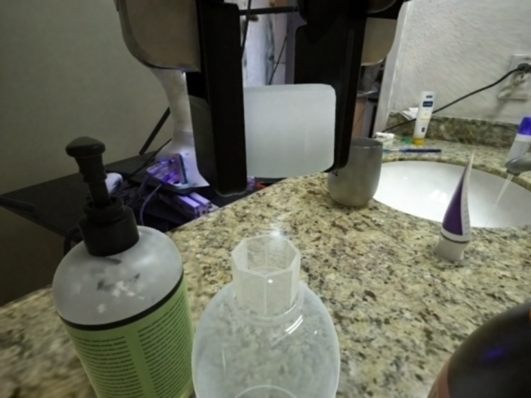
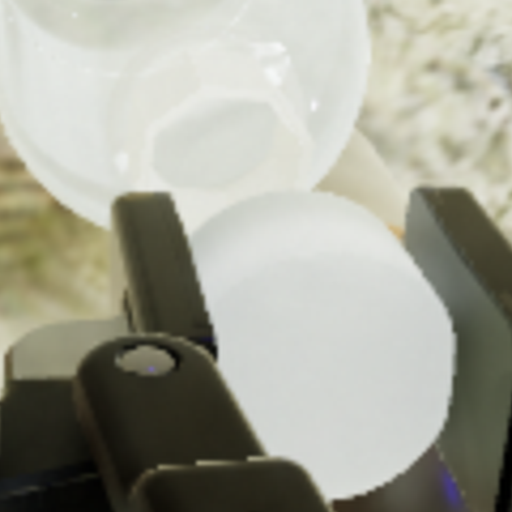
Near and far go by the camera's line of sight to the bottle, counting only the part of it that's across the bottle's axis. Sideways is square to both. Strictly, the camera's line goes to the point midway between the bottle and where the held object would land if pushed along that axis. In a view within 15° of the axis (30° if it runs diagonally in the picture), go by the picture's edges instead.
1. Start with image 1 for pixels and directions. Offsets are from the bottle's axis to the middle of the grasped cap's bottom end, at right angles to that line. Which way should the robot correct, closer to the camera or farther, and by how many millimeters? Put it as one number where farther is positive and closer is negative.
+3 mm

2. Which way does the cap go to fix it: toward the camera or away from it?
Away from the camera, 3 mm.

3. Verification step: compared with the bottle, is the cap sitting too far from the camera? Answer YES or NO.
NO

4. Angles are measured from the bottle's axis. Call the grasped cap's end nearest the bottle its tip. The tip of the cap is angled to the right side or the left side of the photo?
It is angled to the right side.

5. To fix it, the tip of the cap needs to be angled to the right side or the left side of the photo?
It needs to be angled to the left side.

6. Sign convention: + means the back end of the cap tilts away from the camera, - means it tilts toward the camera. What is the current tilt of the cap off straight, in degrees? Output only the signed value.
+3.8

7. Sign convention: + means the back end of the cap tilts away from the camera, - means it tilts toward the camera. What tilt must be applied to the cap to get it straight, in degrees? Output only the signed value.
-3.8

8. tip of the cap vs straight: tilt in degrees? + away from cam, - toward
-3.8°

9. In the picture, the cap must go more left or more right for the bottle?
More left
